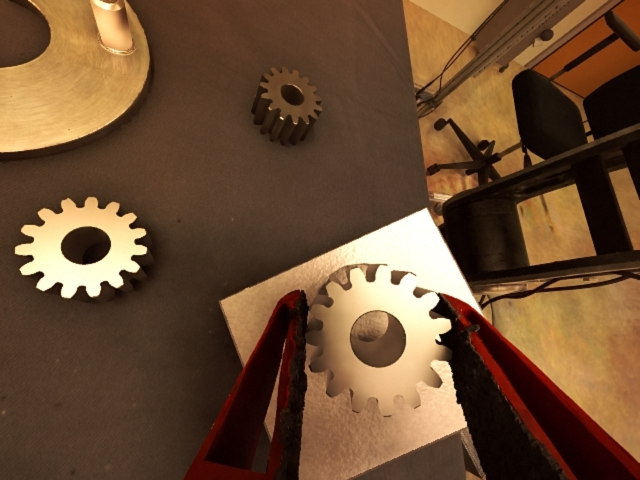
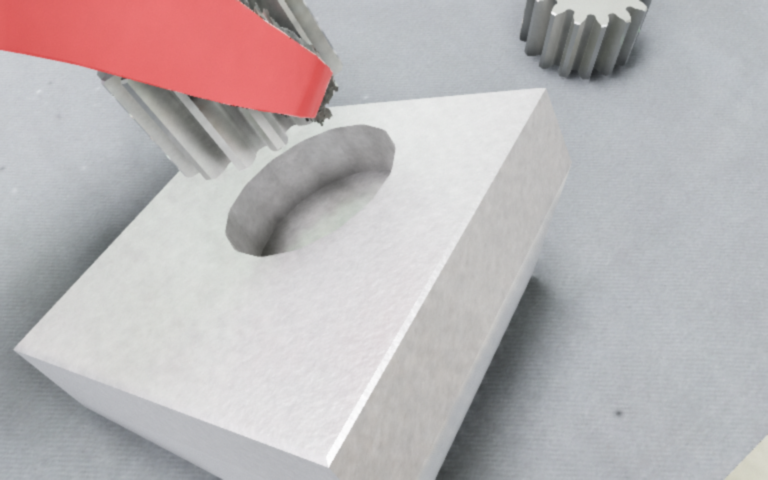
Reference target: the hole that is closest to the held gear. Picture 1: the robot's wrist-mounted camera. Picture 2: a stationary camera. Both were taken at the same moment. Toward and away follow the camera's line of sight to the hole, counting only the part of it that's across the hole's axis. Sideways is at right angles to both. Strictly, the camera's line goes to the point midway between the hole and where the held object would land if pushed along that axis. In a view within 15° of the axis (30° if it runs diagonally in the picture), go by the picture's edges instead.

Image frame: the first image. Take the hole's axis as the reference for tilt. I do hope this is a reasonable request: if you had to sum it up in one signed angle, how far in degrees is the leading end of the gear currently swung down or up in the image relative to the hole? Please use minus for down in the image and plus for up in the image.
+3°

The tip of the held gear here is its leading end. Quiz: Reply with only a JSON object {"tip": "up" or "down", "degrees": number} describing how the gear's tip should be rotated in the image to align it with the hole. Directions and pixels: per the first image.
{"tip": "down", "degrees": 3}
